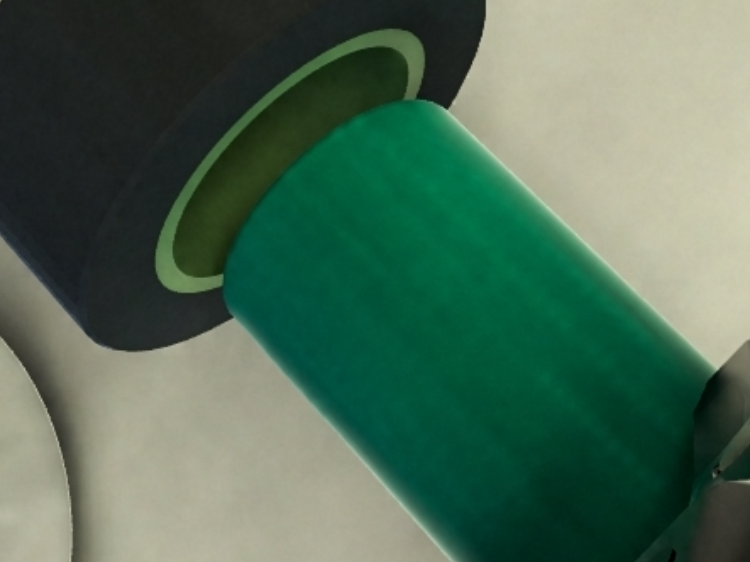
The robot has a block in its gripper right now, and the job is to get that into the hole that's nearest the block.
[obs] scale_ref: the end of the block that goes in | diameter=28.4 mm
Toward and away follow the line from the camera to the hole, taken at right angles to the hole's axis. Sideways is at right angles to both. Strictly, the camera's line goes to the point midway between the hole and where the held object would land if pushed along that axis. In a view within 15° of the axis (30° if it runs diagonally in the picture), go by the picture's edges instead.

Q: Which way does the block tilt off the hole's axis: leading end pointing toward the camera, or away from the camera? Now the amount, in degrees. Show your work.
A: If it were straight, the block would be seen about 70° from end-on
It's seen about 64° from end-on
Its back end leans 70 - 64 = 6° toward the camera, so its leading end points away from the camera
Answer: away, 6°
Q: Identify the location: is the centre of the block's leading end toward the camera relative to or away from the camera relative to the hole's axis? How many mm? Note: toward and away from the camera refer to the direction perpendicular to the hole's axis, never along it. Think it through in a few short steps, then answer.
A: Leading end at (336, 209), hole at (293, 165)
Gap along the axis ≈ 4.0 mm
Pushed straight in, it lands at (308, 182)
Its miss has a component of 23.2 px away from the camera
Scale that way ≈ 3.79 px/mm
Offset = 23.2 / 3.79 = 6.1 mm
Answer: away, 6.1 mm
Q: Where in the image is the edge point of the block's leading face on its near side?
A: (287, 160)
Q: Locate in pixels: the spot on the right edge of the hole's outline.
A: (404, 56)
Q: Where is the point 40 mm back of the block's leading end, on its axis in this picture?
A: (625, 511)
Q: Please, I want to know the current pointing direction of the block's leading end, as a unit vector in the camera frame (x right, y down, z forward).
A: [-0.59, -0.65, 0.49]
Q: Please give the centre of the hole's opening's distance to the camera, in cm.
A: 18.6 cm
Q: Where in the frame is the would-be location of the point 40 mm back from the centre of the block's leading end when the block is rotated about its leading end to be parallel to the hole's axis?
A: (634, 516)
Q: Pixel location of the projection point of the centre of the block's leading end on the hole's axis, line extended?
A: (320, 193)
